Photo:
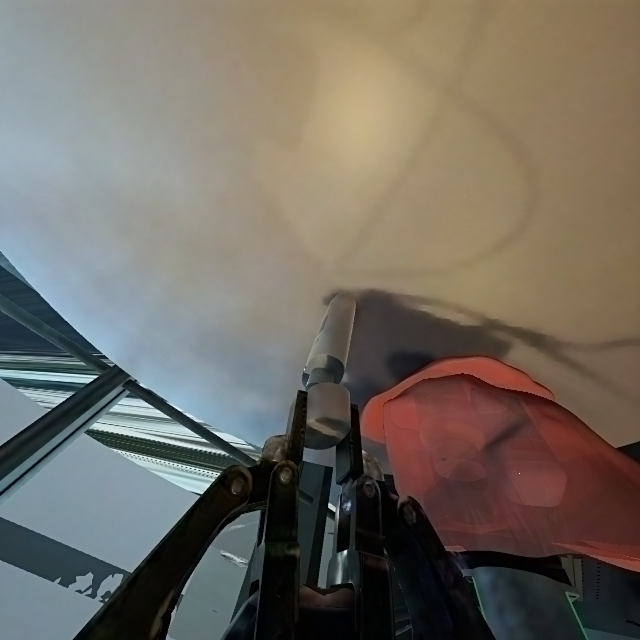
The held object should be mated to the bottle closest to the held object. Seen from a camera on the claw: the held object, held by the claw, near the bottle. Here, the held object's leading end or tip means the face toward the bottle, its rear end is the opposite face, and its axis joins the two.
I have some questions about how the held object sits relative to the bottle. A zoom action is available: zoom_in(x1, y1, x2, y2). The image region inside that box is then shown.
zoom_in(290, 350, 390, 450)
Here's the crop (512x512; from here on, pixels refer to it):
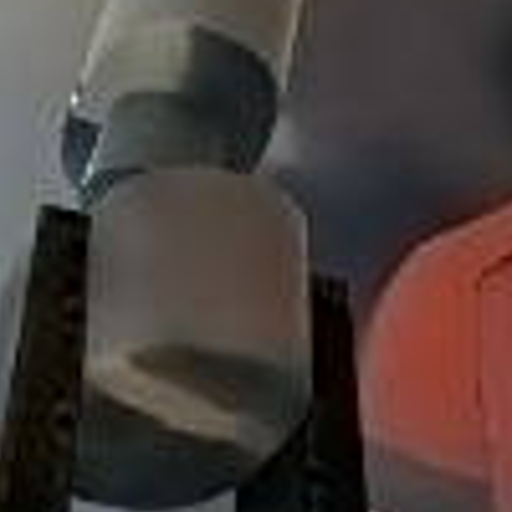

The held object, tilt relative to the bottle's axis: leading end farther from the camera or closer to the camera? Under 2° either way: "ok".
Closer

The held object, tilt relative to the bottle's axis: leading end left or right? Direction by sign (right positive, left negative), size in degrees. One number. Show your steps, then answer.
Leading end at (170, 267)
20 mm back along its center line: (160, 435)
If it were straight, that would be at (132, 421)
The difference has a component of 30.9 px right
At about 9.08 px/mm, that's 30.9 / 9.08 = 3.4 mm
Its rear end leans asin(3.4 / 20) = 10° that way, so its leading end points left
So: -10

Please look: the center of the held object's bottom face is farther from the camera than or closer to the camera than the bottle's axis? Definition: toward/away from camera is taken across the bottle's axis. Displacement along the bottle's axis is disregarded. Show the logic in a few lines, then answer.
Leading end at (170, 267), bottle at (143, 213)
Gap along the axis ≈ 9.1 mm
Pushed straight on, it lands at (184, 208)
Its miss has a component of 16.5 px closer to the camera
Scale that way ≈ 4.73 px/mm
Offset = 16.5 / 4.73 = 3.5 mm
So: Closer

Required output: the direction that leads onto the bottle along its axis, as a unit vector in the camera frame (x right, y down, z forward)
[0.22, -0.54, 0.81]
